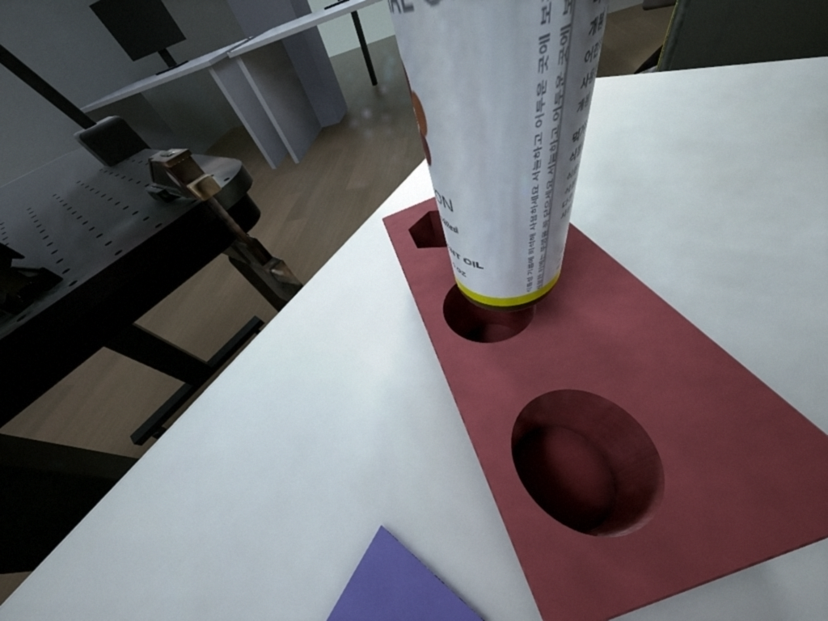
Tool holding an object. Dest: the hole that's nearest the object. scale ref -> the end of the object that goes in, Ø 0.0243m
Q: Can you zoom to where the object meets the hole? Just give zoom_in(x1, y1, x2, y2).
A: zoom_in(270, 60, 730, 520)
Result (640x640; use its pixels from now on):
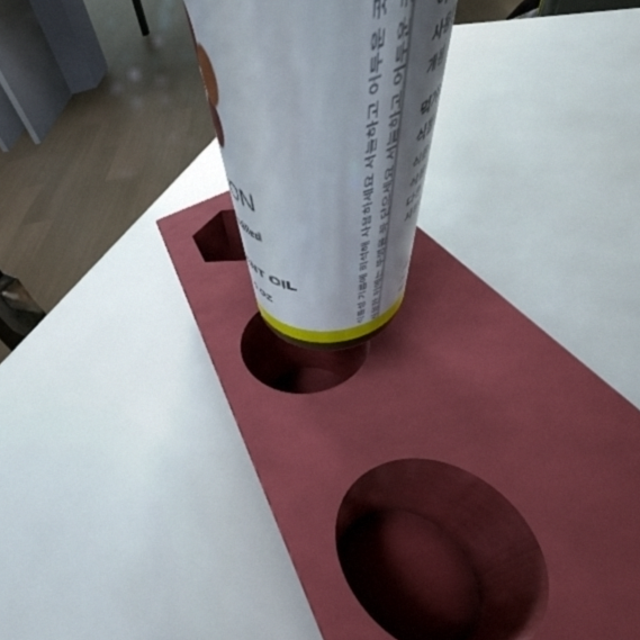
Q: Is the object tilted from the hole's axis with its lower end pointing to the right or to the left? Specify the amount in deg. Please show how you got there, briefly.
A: Lower end at [326, 300]
30 mm back along its center line: [323, 131]
If it were straight, that would be at [325, 130]
The difference has a component of 2.0 px to the left
At about 8.92 px/mm, that's 2.0 / 8.92 = 0.2 mm
Its back end leans asin(0.2 / 30) = 0° that way
Final answer: 0°
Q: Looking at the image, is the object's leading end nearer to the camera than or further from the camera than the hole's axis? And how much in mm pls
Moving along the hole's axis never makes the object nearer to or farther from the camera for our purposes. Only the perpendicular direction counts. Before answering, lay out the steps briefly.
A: Lower end at [326, 300], hole at [302, 339]
Gap along the axis ≈ 12.0 mm
Pushed straight in, it lands at [327, 340]
Its miss has a component of 2.7 px nearer to the camera
Scale that way ≈ 3.91 px/mm
Offset = 2.7 / 3.91 = 0.7 mm
Final answer: 0.7 mm nearer
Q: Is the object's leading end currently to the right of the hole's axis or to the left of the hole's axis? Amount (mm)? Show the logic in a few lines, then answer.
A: Lower end at [326, 300], hole at [302, 339]
Gap along the axis ≈ 12.0 mm
Pushed straight in, it lands at [327, 340]
Its miss has a component of 24.7 px to the right
Scale that way ≈ 5.1 px/mm
Offset = 24.7 / 5.1 = 4.8 mm
Final answer: 4.8 mm right
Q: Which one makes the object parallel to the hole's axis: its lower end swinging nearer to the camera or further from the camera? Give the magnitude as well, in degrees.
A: 0°
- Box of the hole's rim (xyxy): [240, 294, 369, 393]
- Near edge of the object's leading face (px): [330, 354]
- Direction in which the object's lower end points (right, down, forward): [0.26, 0.58, 0.77]
